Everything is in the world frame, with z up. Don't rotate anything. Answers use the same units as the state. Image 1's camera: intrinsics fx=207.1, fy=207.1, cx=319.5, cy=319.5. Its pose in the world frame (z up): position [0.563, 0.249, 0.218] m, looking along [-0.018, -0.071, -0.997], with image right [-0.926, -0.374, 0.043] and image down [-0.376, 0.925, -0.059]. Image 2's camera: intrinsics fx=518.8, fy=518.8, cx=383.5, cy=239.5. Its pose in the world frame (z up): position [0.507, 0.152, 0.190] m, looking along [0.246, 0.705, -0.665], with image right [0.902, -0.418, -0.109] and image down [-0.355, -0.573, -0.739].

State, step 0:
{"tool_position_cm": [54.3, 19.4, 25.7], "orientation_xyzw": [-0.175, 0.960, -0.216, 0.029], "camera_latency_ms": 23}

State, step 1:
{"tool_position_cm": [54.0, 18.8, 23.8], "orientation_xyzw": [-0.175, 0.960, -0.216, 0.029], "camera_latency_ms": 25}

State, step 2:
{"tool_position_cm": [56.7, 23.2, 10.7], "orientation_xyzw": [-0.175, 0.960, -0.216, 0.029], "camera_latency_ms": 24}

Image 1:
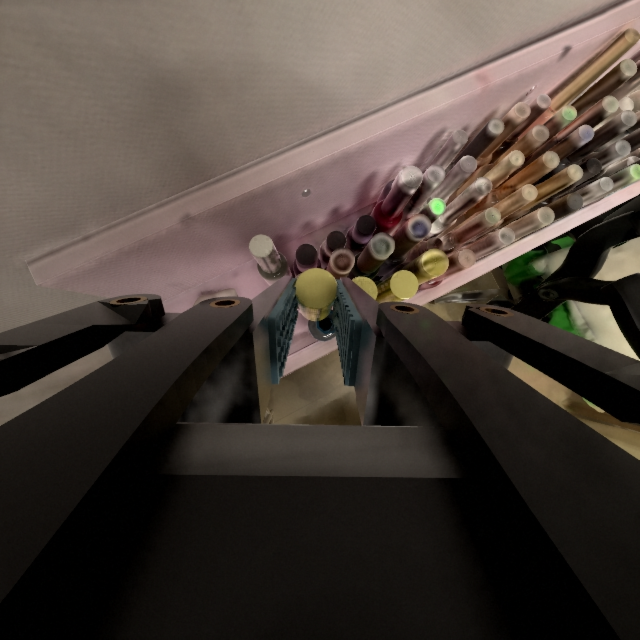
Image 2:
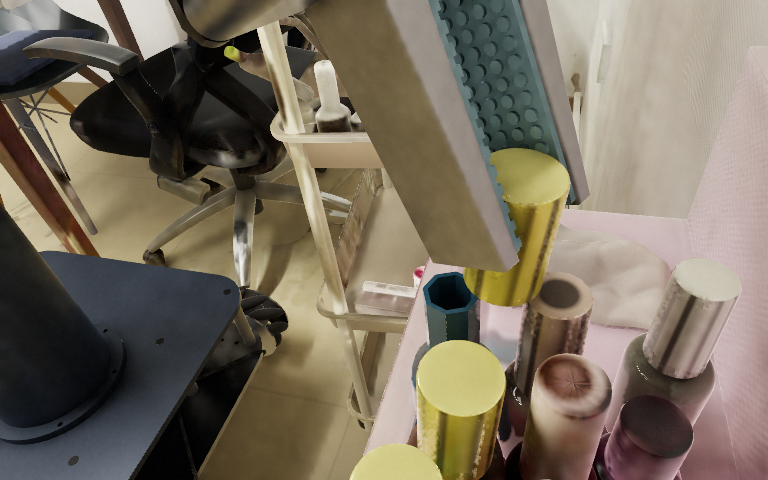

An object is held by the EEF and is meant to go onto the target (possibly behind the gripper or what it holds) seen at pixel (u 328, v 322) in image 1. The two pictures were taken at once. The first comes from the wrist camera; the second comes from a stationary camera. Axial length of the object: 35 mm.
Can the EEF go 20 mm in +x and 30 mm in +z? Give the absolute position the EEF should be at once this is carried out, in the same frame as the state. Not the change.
[58.7, 23.2, 13.7]
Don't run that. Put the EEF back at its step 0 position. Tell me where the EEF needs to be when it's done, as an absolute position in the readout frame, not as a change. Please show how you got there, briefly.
Now at [56.7, 23.2, 10.7]
Move by [-2.4, -3.8, 15.0]
x: 56.7 - 2.4 = 54.3
y: 23.2 - 3.8 = 19.4
z: 10.7 + 15.0 = 25.7
Answer: [54.3, 19.4, 25.7]
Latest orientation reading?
[-0.175, 0.960, -0.216, 0.029]
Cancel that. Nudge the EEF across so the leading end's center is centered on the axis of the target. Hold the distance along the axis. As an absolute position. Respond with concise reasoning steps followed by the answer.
Now at [56.7, 23.2, 10.7]
Move by [-1.2, 0.7, 0.0]
x: 56.7 - 1.2 = 55.5
y: 23.2 + 0.7 = 23.9
z: 10.7 + 0.0 = 10.7
Answer: [55.5, 23.9, 10.7]
